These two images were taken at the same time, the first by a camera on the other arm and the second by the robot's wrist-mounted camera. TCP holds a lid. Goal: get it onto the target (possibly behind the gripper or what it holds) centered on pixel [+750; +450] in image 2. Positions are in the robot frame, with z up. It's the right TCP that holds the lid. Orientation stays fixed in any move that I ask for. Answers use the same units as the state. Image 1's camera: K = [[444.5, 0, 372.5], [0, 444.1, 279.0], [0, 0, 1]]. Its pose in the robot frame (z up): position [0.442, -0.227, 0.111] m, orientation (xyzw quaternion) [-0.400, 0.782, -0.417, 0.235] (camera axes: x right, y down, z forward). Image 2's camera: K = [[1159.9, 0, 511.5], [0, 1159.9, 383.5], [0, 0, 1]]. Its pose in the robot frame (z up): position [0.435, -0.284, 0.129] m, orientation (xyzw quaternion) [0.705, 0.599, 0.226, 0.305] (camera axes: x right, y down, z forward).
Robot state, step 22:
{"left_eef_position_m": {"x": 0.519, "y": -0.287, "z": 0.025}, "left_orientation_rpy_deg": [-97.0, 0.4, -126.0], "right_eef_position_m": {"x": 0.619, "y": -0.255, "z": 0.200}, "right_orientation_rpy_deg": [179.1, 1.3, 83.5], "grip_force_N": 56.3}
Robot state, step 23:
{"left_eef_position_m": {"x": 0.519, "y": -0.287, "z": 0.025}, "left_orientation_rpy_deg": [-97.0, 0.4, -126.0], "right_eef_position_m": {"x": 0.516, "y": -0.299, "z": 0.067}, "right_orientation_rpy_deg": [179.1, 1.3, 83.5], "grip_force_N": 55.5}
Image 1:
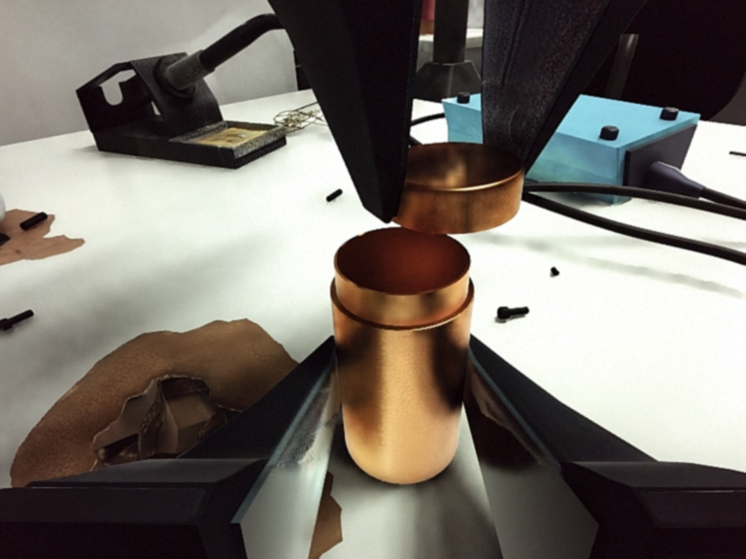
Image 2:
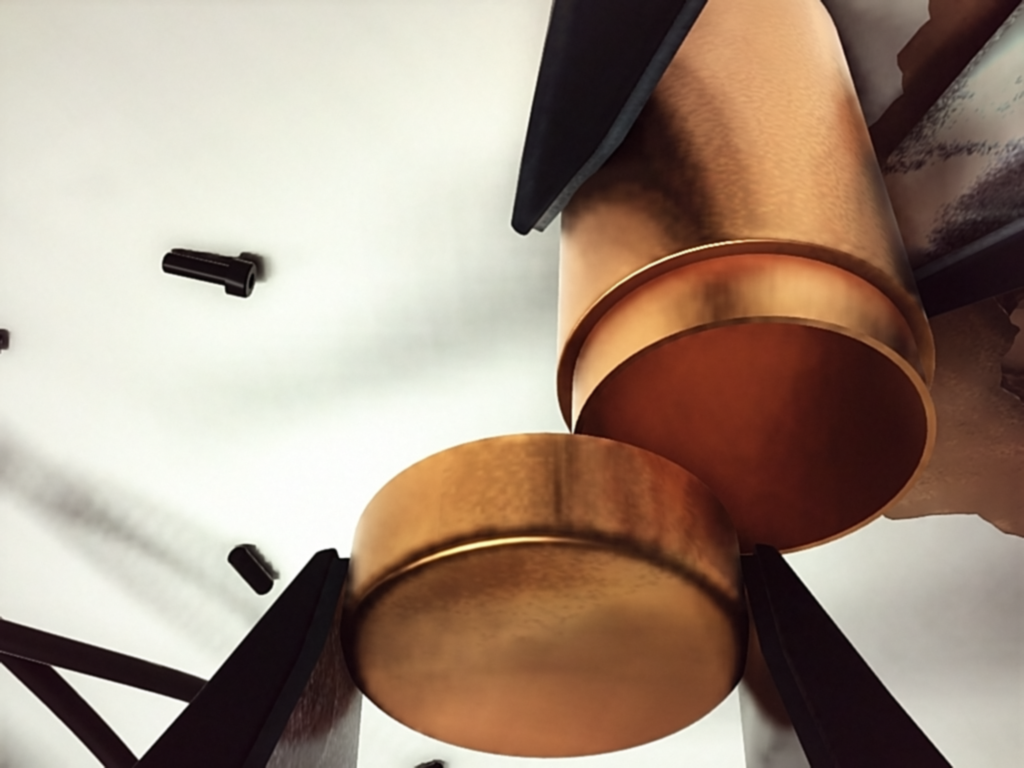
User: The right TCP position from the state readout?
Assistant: {"x": 0.516, "y": -0.299, "z": 0.067}
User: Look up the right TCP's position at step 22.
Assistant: {"x": 0.619, "y": -0.255, "z": 0.200}
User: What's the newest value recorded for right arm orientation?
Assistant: [179.1, 1.3, 83.5]
